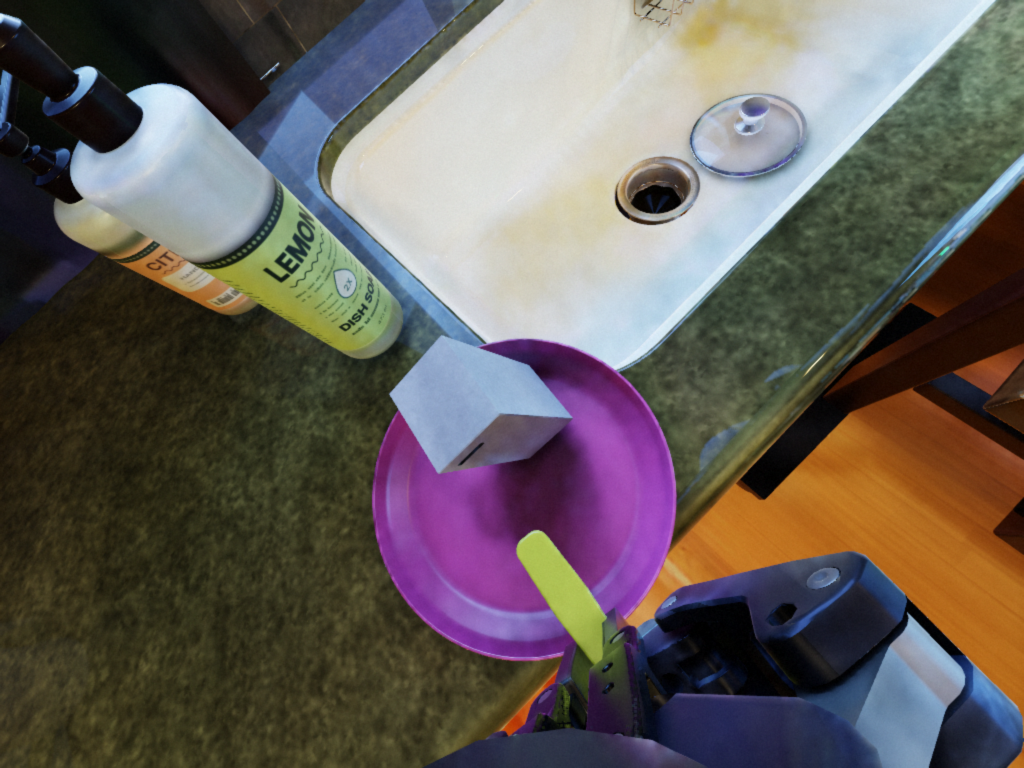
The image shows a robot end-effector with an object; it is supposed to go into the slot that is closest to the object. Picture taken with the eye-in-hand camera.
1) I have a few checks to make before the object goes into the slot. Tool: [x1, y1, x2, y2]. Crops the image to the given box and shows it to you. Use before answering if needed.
[390, 350, 740, 700]
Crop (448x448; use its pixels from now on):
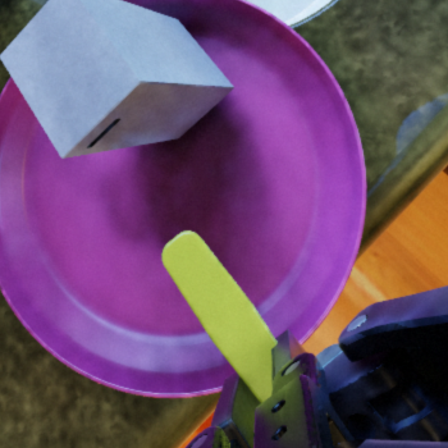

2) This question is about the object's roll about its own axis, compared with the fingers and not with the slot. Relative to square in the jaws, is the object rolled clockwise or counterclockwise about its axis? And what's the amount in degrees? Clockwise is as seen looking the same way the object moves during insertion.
4° clockwise

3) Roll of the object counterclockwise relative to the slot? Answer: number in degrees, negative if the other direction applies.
-21

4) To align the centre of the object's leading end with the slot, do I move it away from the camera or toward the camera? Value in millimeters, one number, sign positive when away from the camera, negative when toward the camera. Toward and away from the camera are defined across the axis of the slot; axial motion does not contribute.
2.1

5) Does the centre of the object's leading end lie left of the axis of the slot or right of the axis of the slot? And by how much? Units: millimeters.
0.1 mm left

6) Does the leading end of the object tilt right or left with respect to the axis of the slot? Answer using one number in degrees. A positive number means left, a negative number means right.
1

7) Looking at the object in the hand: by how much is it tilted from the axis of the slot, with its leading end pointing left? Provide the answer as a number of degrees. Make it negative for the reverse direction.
1
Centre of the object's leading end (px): [173, 238]
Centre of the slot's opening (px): [103, 133]
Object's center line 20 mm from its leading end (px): [212, 295]
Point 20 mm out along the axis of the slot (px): [135, 180]
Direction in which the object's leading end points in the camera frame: [-0.59, -0.74, 0.31]
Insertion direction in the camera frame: [-0.57, -0.73, 0.38]
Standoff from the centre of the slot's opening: 42.3 mm
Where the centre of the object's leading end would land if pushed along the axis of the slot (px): [102, 132]
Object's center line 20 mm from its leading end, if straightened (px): [212, 296]
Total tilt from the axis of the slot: 4°
